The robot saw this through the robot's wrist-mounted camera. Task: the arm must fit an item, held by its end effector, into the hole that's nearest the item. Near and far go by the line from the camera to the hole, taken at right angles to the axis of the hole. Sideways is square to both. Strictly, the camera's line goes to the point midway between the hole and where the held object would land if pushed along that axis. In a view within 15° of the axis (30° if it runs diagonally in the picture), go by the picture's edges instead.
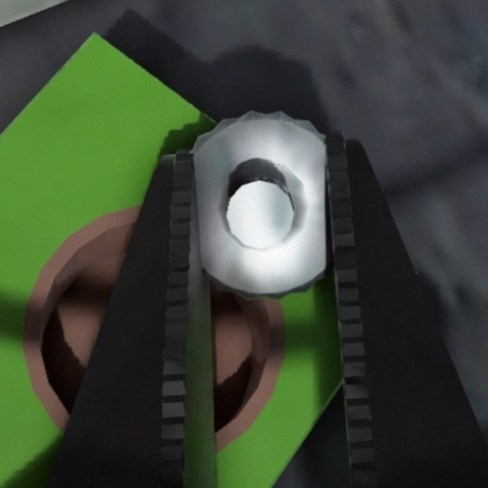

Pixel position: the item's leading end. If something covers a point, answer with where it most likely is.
[266, 200]

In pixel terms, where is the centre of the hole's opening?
[156, 331]

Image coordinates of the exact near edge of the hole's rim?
[104, 440]

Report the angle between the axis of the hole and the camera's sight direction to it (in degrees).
12°

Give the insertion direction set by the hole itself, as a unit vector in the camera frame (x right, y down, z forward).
[-0.15, 0.41, 0.90]

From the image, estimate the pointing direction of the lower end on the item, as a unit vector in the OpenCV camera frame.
[0.03, 0.07, 1.00]

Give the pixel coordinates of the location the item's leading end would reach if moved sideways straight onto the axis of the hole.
[163, 313]

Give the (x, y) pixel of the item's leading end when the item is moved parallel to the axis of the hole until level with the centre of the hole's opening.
[253, 224]

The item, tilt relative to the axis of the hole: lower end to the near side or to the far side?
far side

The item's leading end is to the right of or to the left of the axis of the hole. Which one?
right

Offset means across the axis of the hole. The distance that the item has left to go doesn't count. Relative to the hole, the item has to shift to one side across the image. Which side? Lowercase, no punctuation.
left

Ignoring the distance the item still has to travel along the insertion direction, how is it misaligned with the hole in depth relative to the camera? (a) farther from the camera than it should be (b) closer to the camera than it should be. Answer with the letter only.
a

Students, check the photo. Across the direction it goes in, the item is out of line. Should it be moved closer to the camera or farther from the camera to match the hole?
Closer

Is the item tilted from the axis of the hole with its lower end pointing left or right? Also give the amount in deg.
right, 1°

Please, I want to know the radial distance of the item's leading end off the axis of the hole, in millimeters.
9 mm
